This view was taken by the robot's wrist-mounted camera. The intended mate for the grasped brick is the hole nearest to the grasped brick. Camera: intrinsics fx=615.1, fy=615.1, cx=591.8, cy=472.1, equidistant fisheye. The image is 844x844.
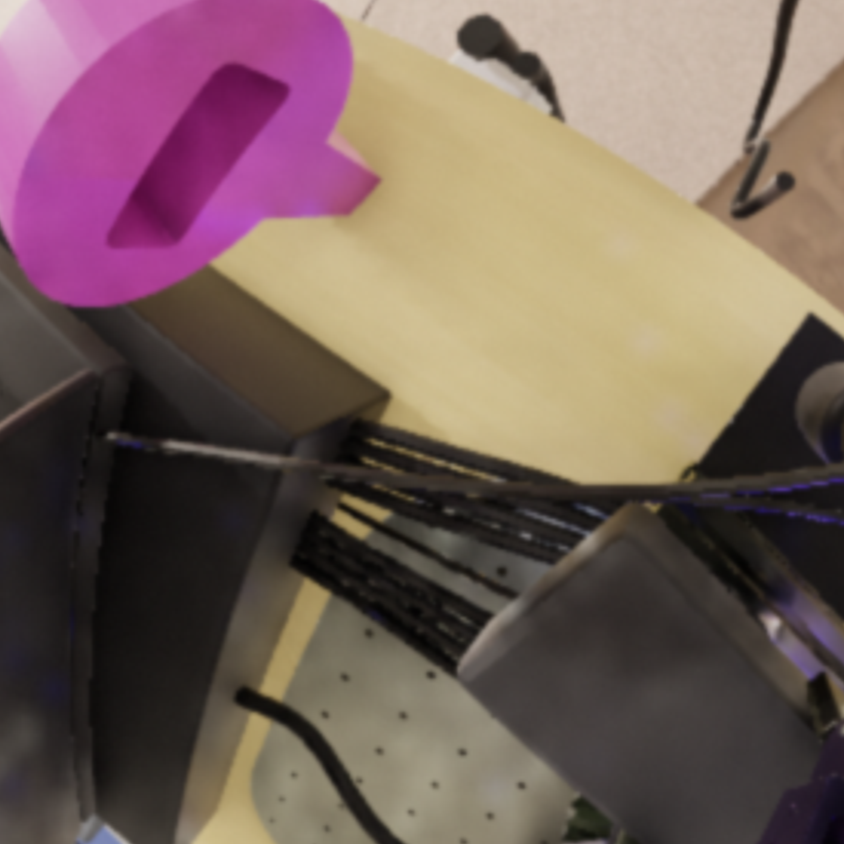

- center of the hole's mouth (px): (194, 163)
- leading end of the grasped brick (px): (541, 583)
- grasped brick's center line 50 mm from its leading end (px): (667, 709)
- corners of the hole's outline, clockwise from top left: (225, 57), (296, 88), (177, 247), (99, 249)
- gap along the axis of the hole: 158.5 mm
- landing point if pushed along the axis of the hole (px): (188, 167)
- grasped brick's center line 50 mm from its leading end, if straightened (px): (659, 704)
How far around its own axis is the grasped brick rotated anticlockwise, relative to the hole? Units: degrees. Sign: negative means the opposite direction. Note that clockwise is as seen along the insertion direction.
0
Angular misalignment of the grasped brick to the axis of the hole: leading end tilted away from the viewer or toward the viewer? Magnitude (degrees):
away, 6°
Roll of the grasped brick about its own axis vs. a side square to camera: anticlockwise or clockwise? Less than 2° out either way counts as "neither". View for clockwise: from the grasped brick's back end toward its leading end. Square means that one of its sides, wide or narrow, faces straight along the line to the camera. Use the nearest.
anticlockwise
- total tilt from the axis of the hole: 6°
